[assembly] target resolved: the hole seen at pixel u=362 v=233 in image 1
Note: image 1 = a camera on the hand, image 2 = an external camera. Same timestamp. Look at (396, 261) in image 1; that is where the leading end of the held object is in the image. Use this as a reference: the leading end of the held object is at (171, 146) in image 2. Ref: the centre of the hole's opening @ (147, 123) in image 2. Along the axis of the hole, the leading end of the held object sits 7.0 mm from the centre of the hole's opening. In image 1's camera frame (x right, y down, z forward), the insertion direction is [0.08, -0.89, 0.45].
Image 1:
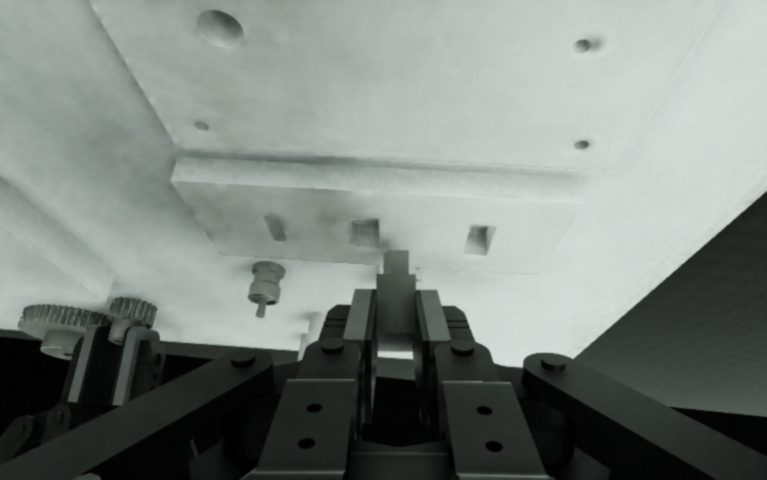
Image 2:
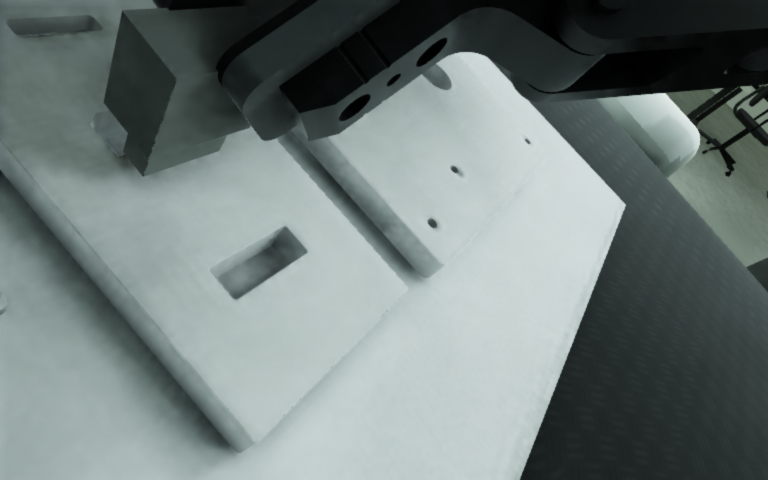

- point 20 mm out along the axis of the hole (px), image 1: (356, 291)
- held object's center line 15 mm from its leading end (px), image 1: (395, 305)
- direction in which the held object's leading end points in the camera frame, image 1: [0.02, -0.90, 0.44]
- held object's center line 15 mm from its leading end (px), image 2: (192, 91)
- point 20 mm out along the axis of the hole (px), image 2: (167, 45)
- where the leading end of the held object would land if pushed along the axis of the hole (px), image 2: (163, 170)
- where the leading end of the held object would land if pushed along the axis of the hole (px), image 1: (397, 241)

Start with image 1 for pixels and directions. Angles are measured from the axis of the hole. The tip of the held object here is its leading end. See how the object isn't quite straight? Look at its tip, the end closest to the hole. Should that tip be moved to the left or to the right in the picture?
Right

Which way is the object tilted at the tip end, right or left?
Left

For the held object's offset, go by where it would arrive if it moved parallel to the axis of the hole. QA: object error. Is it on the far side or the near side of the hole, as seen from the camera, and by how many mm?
Far side, 3 mm

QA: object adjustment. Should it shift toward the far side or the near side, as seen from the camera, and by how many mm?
Near side, 3 mm

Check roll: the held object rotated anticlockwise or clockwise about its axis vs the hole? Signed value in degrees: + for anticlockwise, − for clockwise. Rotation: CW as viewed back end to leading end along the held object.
0

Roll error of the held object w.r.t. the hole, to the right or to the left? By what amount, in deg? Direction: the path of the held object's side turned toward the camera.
0°

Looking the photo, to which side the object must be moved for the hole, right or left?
Left

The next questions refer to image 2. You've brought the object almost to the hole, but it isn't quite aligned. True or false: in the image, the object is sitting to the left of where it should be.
False

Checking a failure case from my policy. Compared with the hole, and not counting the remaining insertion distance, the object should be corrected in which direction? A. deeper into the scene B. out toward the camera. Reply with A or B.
A

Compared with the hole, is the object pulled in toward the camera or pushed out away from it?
Pulled in
